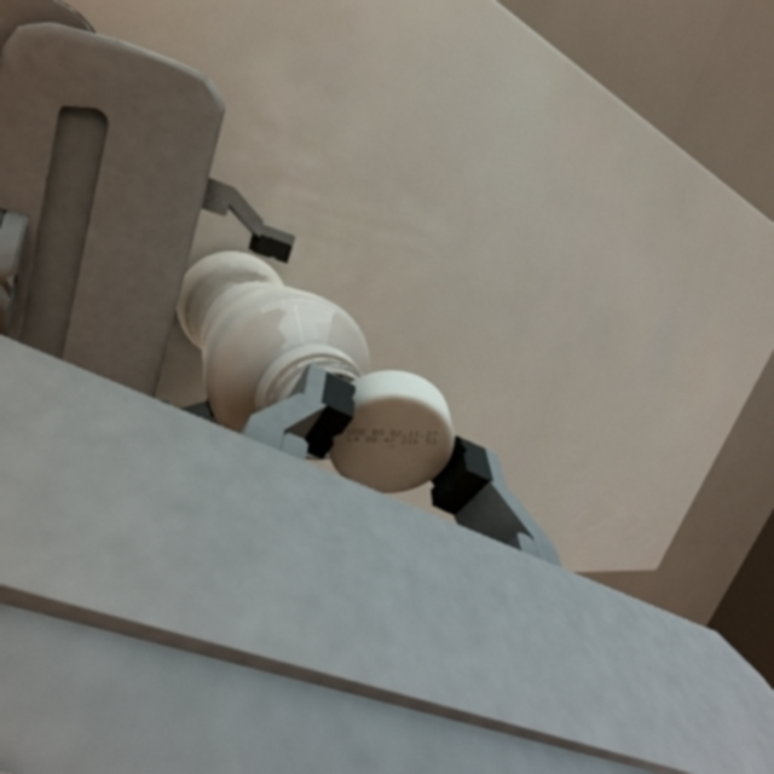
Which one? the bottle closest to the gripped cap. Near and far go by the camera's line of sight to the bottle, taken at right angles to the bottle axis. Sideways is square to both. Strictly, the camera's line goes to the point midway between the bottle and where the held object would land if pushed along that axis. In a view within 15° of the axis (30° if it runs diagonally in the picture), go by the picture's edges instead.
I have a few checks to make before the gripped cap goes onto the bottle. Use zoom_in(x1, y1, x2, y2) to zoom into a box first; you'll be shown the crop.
zoom_in(280, 280, 540, 540)
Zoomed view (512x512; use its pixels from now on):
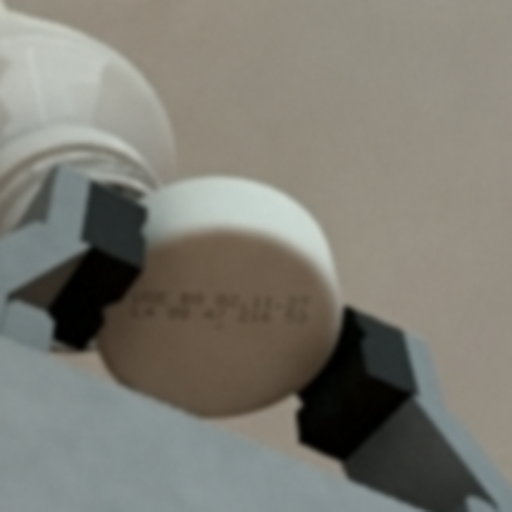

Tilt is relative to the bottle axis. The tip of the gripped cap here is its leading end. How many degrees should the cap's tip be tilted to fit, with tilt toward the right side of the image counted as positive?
-23°

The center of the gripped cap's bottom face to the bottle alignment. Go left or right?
Left

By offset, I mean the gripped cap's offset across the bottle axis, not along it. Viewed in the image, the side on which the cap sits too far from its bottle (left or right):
Right

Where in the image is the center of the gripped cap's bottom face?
(212, 280)

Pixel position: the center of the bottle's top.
(91, 268)

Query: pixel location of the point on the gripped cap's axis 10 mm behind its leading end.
(216, 317)

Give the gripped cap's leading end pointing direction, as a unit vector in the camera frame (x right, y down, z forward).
[-0.06, -0.52, 0.86]

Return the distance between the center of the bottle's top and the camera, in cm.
16.8 cm

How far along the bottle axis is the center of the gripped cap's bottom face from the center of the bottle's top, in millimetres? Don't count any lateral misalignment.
16.1 mm

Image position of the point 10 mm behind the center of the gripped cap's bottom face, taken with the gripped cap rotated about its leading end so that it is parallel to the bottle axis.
(241, 306)

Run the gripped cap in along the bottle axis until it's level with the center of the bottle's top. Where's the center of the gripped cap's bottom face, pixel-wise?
(172, 242)

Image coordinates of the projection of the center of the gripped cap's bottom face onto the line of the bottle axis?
(126, 310)
